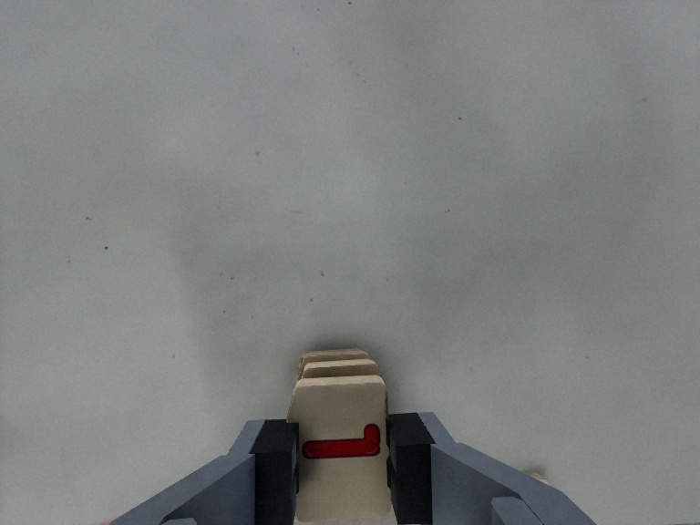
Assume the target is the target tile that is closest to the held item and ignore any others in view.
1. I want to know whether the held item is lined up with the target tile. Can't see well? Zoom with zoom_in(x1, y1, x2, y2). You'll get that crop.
zoom_in(230, 255, 500, 525)
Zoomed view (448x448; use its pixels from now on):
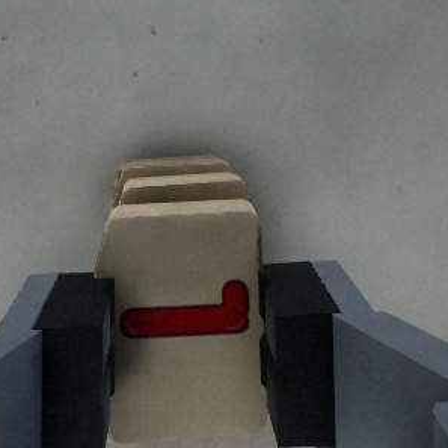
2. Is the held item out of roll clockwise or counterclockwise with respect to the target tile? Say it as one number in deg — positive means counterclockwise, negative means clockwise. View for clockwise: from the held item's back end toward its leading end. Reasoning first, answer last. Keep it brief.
Across its leading end, its midline runs from [100, 309] to [258, 299]
Matched to the target tile, that would run from [100, 309] to [258, 299]
So it's rolled about 0°
So: 0
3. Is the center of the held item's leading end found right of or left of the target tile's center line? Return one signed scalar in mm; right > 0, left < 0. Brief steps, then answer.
Leading end at [180, 304], target tile at [185, 277]
Gap along the axis ≈ 8.7 mm
Pushed straight on, it lands at [176, 280]
Its miss has a component of 9.2 px left
Scale that way ≈ 5.13 px/mm
Offset = 9.2 / 5.13 = 1.8 mm
So: -1.8
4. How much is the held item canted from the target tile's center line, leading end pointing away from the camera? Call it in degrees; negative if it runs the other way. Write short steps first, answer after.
Leading end at [180, 304]
10 mm back along its center line: [180, 343]
If it were straight, that would be at [185, 338]
The difference has a component of 3.1 px away from the camera
At about 6.88 px/mm, that's 3.1 / 6.88 = 0.5 mm
Its back end leans asin(0.5 / 10) = 3° that way, so its leading end points toward the camera
So: -3
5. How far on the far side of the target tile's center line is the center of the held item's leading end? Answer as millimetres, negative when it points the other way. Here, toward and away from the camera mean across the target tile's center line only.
0.1
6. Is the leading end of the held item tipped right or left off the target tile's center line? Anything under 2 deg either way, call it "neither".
right
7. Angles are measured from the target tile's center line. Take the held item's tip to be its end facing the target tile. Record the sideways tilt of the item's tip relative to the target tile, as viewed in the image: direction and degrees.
Right, 5°
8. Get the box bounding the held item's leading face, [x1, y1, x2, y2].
[98, 197, 261, 415]
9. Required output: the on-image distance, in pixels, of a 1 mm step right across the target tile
5.1
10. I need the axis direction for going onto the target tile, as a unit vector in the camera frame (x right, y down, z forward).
[-0.13, 0.12, 0.98]
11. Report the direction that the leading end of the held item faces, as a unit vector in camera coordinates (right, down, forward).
[-0.06, 0.06, 1.00]
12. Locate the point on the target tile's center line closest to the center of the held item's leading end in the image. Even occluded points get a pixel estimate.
[189, 300]
